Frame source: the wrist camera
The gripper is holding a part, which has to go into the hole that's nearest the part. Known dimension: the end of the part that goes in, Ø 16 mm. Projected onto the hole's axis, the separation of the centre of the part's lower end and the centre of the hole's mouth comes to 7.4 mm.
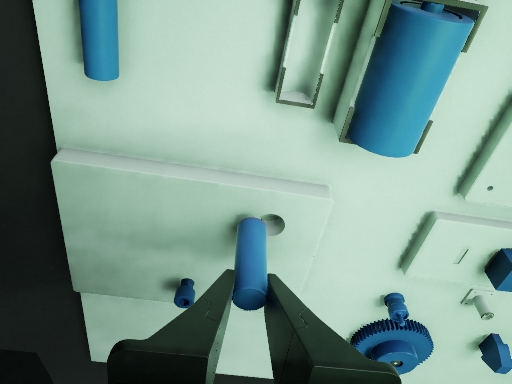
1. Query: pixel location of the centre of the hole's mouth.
[270, 225]
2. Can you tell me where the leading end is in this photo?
[251, 227]
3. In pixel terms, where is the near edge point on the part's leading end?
[251, 216]
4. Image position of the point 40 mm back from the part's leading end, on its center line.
[250, 284]
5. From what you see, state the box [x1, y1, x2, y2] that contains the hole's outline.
[255, 214, 284, 236]
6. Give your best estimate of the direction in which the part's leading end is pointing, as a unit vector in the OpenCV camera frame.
[0.01, -0.58, 0.82]
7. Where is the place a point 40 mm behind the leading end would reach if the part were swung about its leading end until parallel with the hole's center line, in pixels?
[249, 285]
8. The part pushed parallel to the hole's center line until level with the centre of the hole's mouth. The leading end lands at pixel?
[252, 219]
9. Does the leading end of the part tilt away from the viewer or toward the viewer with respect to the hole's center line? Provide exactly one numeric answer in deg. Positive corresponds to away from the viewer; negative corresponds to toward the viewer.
1
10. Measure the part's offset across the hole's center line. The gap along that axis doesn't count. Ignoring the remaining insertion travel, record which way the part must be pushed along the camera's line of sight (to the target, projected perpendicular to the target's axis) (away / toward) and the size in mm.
Away, 4.8 mm
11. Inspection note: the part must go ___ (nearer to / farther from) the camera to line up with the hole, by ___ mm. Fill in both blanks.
Farther from, 4.8 mm
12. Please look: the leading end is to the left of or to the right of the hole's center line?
Left
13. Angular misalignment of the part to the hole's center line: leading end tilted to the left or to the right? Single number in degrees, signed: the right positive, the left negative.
0
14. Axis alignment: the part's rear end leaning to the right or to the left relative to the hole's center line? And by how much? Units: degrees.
0°
